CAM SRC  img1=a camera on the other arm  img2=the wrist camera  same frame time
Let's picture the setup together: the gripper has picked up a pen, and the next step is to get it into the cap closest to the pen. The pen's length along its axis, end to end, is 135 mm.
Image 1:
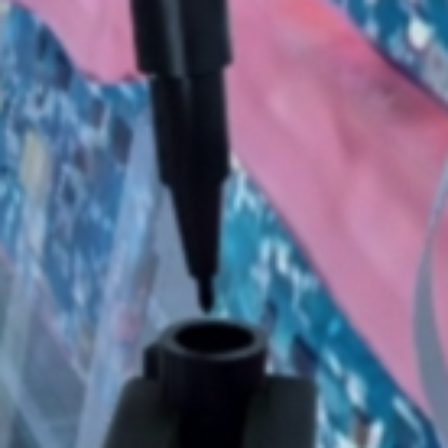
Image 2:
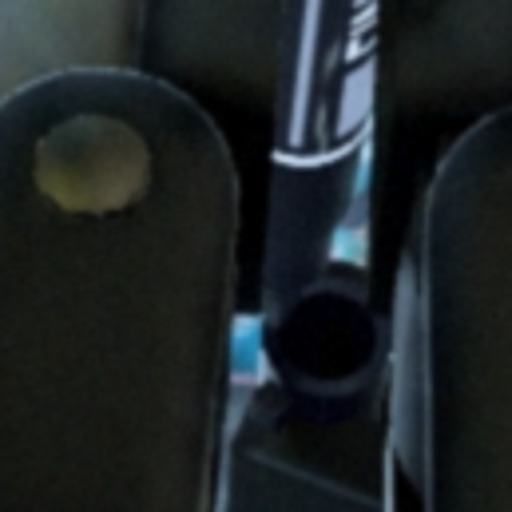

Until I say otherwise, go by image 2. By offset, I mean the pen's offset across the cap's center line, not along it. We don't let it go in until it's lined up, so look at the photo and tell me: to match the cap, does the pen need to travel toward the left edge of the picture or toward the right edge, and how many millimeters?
Toward the right edge, 4.5 mm
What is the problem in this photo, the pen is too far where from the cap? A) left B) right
A
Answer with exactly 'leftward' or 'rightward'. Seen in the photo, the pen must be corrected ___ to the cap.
rightward
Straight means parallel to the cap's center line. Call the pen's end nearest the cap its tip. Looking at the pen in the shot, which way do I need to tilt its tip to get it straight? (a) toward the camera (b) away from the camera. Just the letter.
a
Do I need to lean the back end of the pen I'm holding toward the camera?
No.
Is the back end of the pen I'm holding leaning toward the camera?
Yes.
